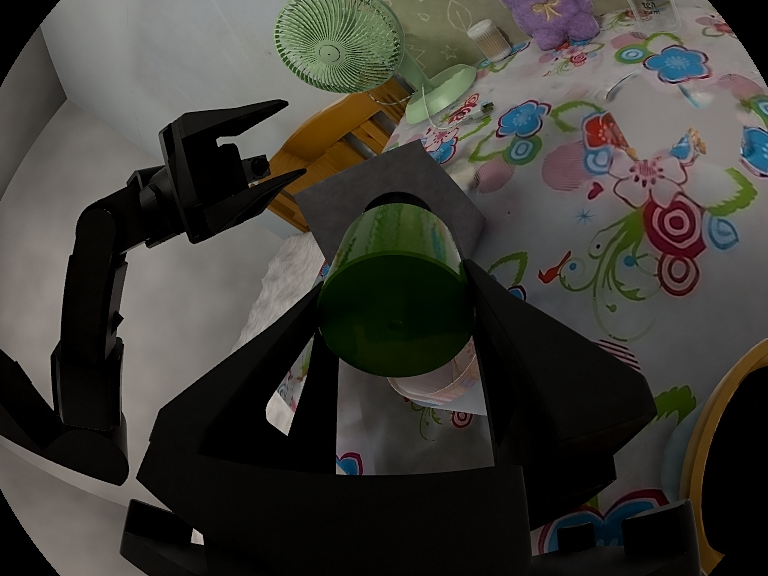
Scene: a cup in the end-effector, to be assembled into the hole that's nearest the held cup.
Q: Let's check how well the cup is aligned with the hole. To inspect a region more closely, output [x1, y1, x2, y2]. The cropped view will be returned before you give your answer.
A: [290, 130, 550, 390]
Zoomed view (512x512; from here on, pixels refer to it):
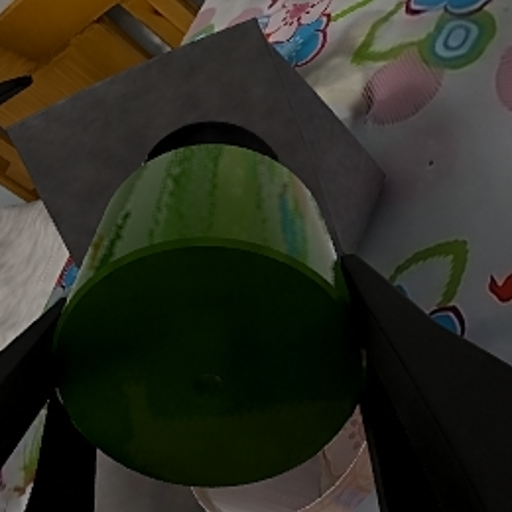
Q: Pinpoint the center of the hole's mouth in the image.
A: (212,197)
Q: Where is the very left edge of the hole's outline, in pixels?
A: (135,196)
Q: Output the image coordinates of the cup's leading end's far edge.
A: (210,349)
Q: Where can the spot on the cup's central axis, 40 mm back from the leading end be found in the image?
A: (208,365)
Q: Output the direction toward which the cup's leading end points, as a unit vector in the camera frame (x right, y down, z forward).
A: [0.06, -0.54, 0.84]
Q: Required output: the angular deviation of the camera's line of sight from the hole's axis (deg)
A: 16 degrees
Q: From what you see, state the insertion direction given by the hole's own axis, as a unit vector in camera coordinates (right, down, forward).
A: [0.05, -0.46, 0.89]
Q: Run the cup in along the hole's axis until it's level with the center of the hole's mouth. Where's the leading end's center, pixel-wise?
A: (214,178)
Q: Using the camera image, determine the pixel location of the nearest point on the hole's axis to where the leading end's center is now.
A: (209,283)
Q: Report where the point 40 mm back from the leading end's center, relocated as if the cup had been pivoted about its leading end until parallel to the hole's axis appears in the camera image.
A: (211,346)
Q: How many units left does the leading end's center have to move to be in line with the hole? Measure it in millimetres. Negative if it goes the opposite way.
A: 0.6
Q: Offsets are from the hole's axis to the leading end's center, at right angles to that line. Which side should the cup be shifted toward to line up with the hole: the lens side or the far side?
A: the far side
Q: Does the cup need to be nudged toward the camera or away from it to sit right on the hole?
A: Away from it
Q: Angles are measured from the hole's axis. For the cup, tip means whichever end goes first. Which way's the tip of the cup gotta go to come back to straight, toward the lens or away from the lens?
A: Away
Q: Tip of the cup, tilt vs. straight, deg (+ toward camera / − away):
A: 5°
